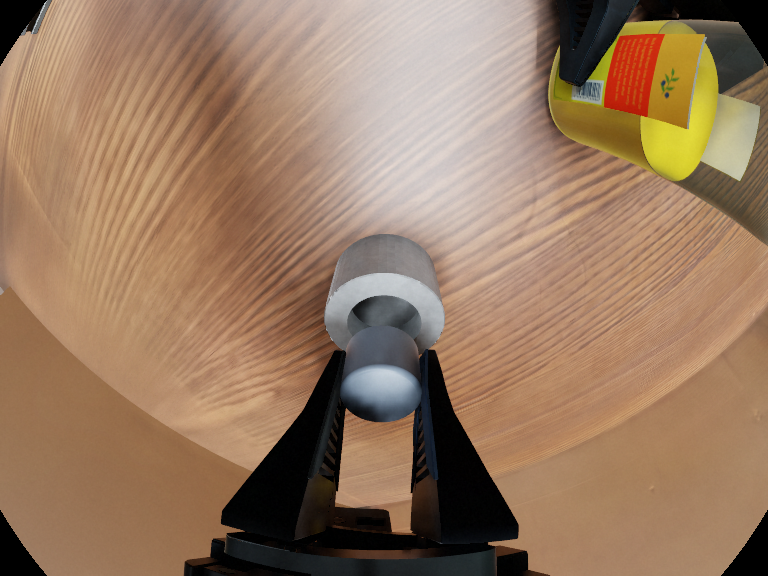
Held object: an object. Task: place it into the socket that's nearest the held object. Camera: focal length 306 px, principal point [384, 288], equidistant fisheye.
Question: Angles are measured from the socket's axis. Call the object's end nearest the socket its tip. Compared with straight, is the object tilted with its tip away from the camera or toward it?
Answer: It's tilted with its tip away from the camera.
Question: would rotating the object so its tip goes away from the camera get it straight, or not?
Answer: no
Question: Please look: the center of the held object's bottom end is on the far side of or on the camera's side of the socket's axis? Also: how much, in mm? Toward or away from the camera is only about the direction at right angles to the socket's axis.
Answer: 0 mm
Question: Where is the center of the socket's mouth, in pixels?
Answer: [384, 324]
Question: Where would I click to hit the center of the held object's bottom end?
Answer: [382, 355]
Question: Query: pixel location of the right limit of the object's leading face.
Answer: [418, 356]
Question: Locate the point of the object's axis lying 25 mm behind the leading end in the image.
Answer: [380, 396]
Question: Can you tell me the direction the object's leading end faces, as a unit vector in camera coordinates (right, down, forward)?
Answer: [0.01, -0.43, 0.90]
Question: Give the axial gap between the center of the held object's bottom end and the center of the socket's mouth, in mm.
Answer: 21 mm
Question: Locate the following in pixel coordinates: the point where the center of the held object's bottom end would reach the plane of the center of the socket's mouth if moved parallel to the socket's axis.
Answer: [382, 324]
